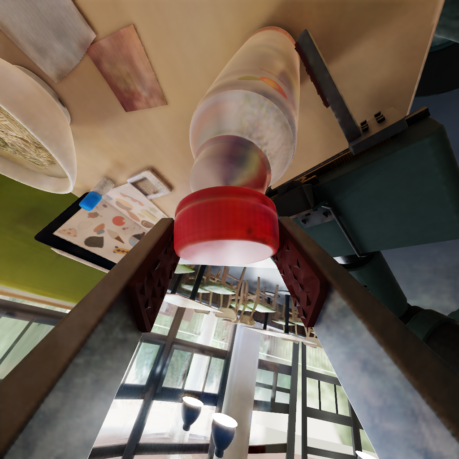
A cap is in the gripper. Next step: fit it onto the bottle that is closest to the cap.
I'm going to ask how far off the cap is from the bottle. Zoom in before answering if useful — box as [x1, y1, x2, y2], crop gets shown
[120, 70, 310, 260]
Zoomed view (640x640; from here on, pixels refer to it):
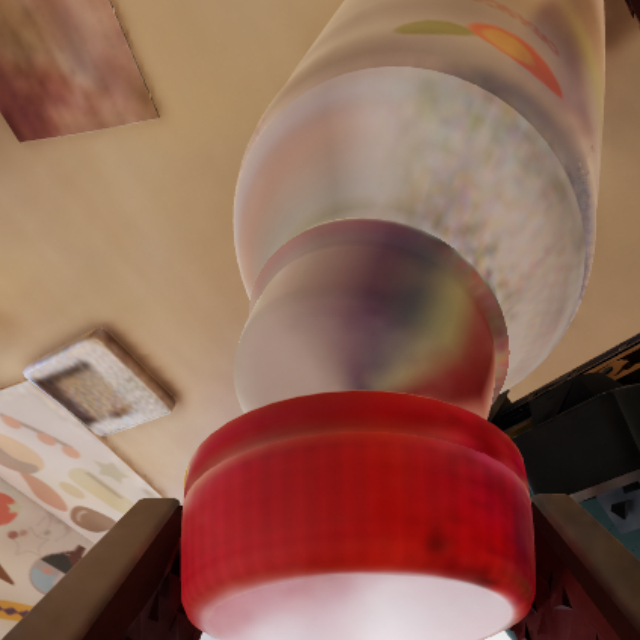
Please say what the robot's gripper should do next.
Swing the cap's tail end 16° to the left and 5° nearer to the camera, pivoting on its leading end. Shift the cap 4 mm to the left and 1 mm further from the camera. Then slide it straight on.
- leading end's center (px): x=357, y=493
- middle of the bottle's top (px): x=355, y=412
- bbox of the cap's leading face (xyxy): [187, 387, 523, 555]
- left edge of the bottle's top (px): x=230, y=370
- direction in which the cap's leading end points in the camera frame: [-0.03, -0.91, 0.41]
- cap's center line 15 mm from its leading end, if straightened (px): x=325, y=597
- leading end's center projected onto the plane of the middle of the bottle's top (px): x=380, y=416
